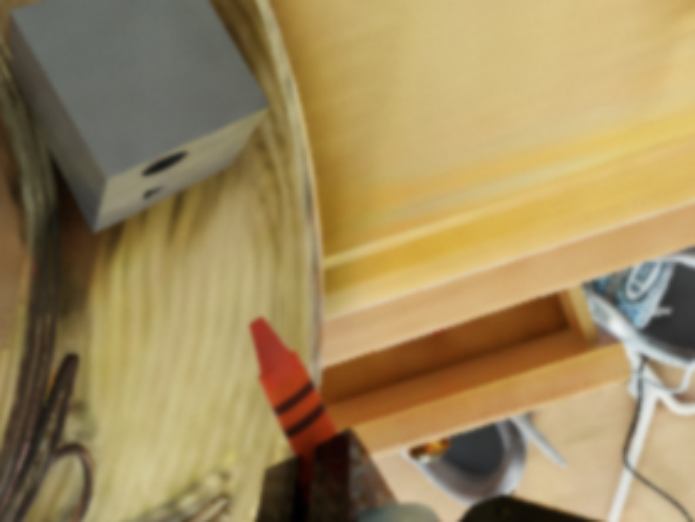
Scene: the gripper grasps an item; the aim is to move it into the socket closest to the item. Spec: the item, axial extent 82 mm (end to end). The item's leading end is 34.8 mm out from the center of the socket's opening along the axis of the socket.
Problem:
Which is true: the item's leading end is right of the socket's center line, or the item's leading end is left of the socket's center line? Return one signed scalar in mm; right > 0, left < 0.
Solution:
-0.1

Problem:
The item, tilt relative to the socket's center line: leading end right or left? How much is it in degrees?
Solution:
4° right

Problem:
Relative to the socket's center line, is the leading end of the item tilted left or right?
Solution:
right

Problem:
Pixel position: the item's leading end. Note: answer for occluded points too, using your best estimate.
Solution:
(255, 318)

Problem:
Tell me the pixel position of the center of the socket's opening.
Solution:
(165, 163)

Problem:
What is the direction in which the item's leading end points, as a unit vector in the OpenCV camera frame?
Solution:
[-0.46, -0.88, 0.11]

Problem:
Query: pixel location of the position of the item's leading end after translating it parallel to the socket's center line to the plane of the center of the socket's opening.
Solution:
(164, 163)

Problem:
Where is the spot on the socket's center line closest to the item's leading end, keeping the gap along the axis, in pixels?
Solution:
(255, 318)

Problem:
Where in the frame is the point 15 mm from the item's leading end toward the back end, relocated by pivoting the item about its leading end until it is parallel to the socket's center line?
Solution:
(294, 386)

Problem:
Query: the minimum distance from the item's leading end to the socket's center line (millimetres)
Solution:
0.7
